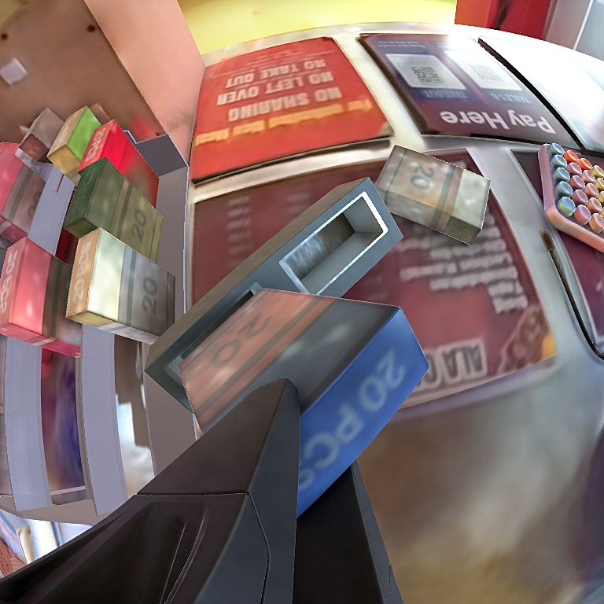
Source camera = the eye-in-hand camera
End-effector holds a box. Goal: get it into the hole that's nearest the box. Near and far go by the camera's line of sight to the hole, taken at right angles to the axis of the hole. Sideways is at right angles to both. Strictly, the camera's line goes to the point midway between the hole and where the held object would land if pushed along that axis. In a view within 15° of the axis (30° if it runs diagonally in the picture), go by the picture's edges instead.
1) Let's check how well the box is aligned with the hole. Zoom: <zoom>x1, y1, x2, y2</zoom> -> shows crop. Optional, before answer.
<zoom>90, 170, 420, 500</zoom>
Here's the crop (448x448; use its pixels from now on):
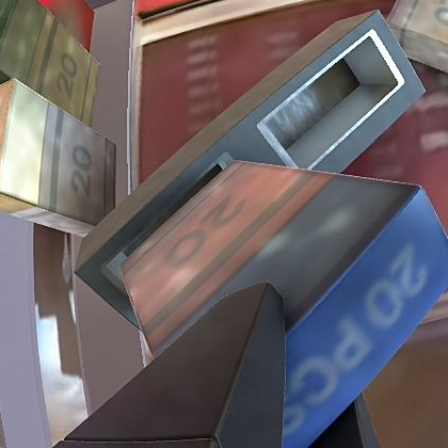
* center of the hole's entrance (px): (185, 237)
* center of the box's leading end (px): (197, 235)
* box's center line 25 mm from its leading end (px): (221, 254)
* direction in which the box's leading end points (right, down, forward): [-0.48, -0.09, 0.87]
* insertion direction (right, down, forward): [-0.38, -0.19, 0.91]
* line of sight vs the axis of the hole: 21°
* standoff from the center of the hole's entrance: 6.3 mm
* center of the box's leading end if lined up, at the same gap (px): (187, 243)
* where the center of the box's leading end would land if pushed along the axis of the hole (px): (194, 229)
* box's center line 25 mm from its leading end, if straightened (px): (212, 262)
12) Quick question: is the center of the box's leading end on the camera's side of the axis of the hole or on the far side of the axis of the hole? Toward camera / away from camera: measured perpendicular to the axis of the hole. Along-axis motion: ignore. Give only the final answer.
camera's side
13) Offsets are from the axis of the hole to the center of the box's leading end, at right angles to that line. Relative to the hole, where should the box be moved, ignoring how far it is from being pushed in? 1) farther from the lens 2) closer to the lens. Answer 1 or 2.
1
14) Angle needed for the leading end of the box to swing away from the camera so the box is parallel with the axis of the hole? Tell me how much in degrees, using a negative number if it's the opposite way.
-2
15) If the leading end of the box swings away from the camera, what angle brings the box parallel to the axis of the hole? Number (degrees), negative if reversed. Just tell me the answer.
-2
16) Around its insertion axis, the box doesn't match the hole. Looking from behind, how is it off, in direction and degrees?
Clockwise by 2°
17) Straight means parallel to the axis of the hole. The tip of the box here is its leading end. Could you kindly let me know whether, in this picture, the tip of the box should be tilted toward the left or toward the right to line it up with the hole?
The tip should be tilted toward the right.
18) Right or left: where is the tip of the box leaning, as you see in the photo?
left
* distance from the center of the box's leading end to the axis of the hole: 4.3 mm
